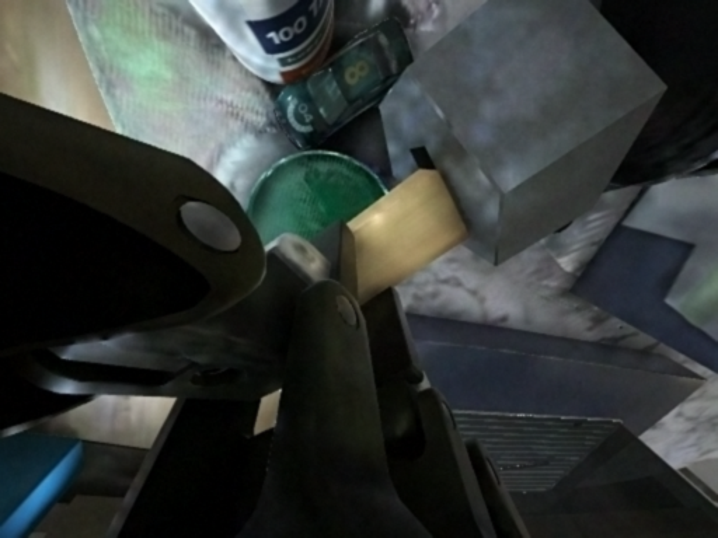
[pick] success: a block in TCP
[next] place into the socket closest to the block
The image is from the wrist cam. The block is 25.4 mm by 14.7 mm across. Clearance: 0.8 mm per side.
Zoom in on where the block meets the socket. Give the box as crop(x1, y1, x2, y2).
crop(300, 70, 550, 320)
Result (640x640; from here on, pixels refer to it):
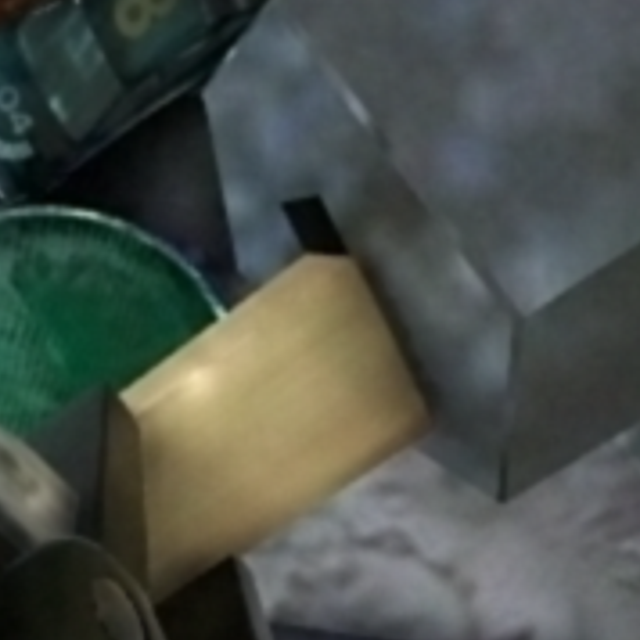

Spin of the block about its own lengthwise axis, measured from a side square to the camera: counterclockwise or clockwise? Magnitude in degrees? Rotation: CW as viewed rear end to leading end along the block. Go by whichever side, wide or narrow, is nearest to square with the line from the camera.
23.5° clockwise

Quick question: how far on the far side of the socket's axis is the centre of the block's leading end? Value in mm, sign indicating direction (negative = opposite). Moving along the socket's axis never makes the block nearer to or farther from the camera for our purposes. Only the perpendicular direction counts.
-5.6

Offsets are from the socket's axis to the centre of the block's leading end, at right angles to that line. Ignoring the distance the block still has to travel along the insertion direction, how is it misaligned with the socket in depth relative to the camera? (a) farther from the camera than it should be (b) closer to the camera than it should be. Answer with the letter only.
b

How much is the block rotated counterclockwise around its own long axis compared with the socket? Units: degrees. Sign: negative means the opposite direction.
-1.2

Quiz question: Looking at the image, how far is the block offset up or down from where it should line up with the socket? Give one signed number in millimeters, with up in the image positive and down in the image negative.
-7.8 mm

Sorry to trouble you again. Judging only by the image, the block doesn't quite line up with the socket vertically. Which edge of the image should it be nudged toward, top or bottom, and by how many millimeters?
Top, 7.8 mm
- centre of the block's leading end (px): (372, 338)
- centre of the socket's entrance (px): (342, 288)
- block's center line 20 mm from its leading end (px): (246, 427)
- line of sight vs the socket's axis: 73.7°
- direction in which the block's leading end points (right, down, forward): [0.81, -0.56, -0.17]
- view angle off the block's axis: 73.8°
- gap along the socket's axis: 1.7 mm
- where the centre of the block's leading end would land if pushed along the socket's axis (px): (384, 330)
